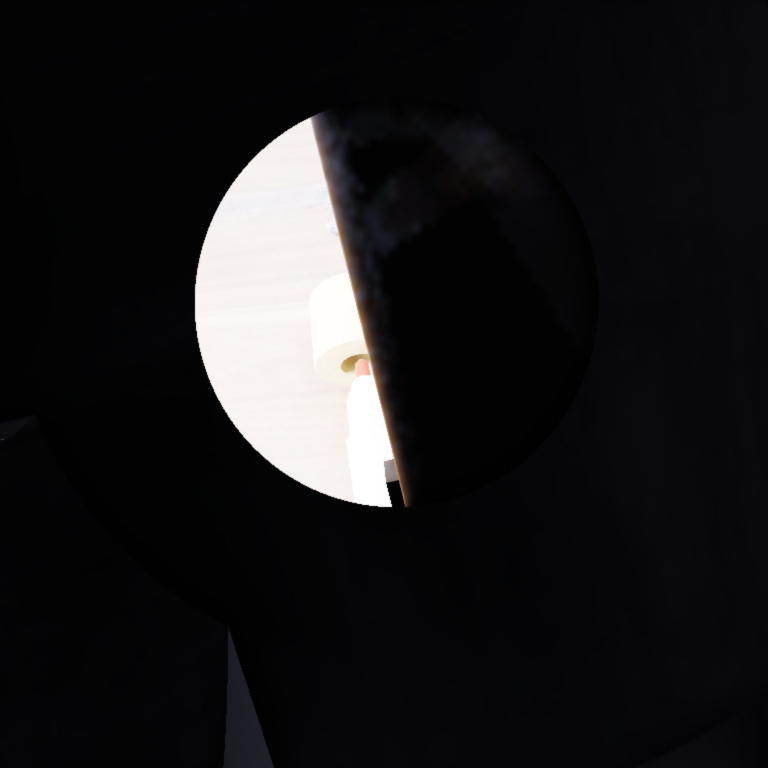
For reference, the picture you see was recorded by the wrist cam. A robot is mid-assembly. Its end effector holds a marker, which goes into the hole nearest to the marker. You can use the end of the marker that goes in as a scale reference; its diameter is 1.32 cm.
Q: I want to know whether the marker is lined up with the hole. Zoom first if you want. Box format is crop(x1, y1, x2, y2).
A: crop(220, 270, 460, 510)
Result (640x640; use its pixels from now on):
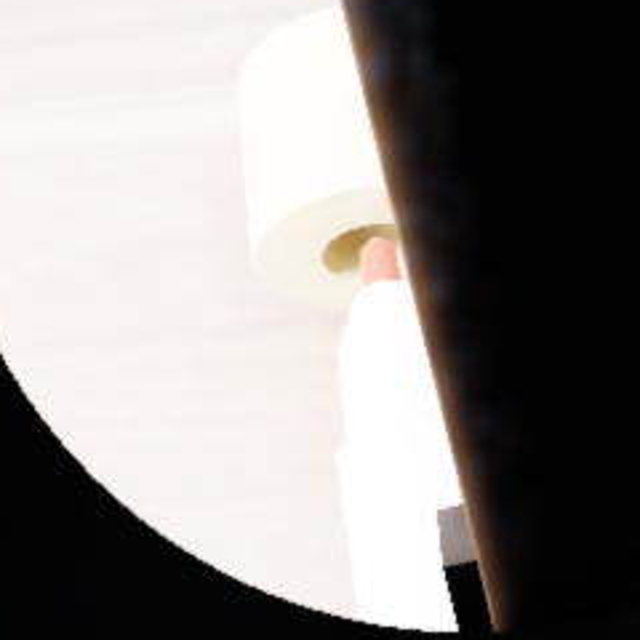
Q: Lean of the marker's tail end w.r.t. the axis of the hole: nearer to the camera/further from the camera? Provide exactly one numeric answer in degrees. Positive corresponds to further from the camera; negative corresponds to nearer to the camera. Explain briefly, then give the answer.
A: Leading end at [375, 236]
30 mm back along its center line: [415, 469]
If it were straight, that would be at [407, 473]
The difference has a component of 2.2 px nearer to the camera
At about 3.01 px/mm, that's 2.2 / 3.01 = 0.7 mm
Its tail end leans asin(0.7 / 30) = 1° that way, so its leading end points further from the camera
Answer: -1
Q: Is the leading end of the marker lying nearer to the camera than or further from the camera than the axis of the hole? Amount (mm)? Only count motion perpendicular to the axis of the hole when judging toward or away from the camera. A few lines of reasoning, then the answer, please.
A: Leading end at [375, 236], hole at [377, 252]
Gap along the axis ≈ 3.3 mm
Pushed straight in, it lands at [372, 213]
Its miss has a component of 39.4 px nearer to the camera
Scale that way ≈ 4.1 px/mm
Offset = 39.4 / 4.1 = 9.6 mm
Answer: nearer, 9.6 mm
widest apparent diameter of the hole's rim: 111 px
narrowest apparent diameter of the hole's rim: 55 px
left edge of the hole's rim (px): [321, 260]
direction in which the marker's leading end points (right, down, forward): [-0.17, -0.86, 0.47]
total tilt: 2°
